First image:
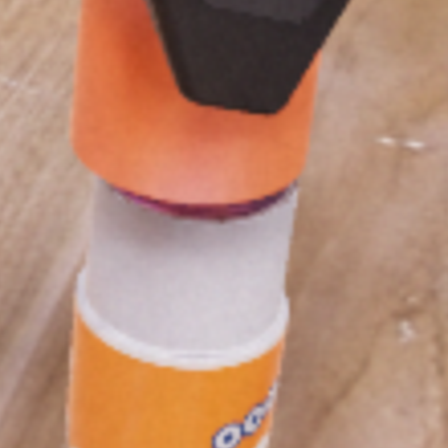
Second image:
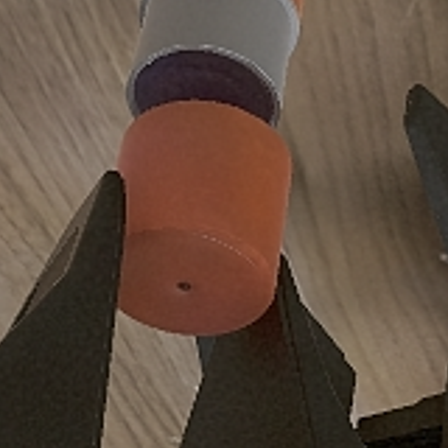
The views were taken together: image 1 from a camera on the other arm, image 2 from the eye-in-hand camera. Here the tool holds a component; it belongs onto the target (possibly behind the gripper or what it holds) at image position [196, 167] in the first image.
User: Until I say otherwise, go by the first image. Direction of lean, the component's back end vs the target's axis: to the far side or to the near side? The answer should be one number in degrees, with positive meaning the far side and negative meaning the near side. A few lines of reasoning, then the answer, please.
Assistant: If it were straight, the component would be seen about 61° from end-on
It's seen about 60° from end-on
Its back end leans 61 - 60 = 1° to the near side, so its leading end points to the far side
Answer: -1
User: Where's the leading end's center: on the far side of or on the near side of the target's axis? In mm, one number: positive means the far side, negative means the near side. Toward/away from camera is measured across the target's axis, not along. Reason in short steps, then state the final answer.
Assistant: The first image: leading end at [187, 142], target at [196, 167]
The second image: leading end at [206, 160], target at [202, 103]
Let g be the gap along the axis, d the offset away from the first image's camera, and s the offset to the right in the first image
s ≈ -1.4 mm
In the first image it looks 2.8 mm out along the axis: 0.87 g + 0.5 d = 2.8
In the second image it looks 8.6 mm out along the axis: 0.71 g - 0.58 d - 0.4 s = 8.6
Solving: g = 6.6 mm, d = -5.8 mm
Answer: -5.8
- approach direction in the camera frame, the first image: [-0.03, 0.88, 0.47]
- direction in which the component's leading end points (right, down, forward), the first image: [-0.03, 0.87, 0.49]
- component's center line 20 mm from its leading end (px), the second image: [188, 261]
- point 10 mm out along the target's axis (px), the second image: [193, 150]
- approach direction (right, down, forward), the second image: [0.10, -0.72, 0.69]
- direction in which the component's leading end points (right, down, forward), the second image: [0.09, -0.73, 0.68]
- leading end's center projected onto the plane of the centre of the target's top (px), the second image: [211, 130]
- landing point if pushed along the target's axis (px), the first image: [181, 190]
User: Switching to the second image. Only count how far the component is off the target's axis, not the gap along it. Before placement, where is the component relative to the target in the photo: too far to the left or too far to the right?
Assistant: It's too far to the right.
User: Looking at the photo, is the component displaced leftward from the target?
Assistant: No
